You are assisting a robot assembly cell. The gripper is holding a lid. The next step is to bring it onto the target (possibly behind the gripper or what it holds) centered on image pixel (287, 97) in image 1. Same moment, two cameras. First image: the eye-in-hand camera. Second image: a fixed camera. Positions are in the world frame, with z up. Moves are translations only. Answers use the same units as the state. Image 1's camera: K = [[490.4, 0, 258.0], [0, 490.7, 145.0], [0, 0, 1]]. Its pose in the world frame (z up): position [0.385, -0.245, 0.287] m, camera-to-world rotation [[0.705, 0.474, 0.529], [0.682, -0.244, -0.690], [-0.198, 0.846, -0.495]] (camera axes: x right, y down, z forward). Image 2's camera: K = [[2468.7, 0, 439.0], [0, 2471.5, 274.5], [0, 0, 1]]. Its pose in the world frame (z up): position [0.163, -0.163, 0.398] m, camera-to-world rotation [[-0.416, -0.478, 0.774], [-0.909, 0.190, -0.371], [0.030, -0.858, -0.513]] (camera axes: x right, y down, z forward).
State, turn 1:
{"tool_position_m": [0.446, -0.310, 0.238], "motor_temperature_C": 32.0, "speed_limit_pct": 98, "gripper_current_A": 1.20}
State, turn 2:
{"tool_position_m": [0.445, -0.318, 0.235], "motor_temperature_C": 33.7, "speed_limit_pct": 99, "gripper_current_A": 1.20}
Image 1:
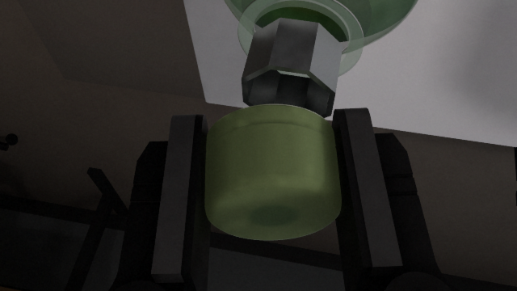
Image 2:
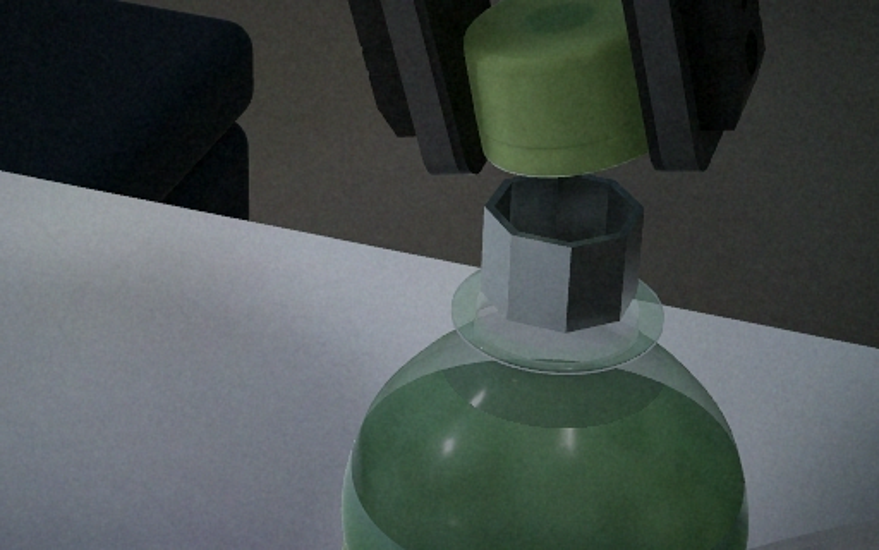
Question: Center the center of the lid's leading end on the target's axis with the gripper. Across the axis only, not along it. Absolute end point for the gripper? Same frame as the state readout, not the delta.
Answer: [0.446, -0.317, 0.235]

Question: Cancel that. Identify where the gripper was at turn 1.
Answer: [0.446, -0.310, 0.238]
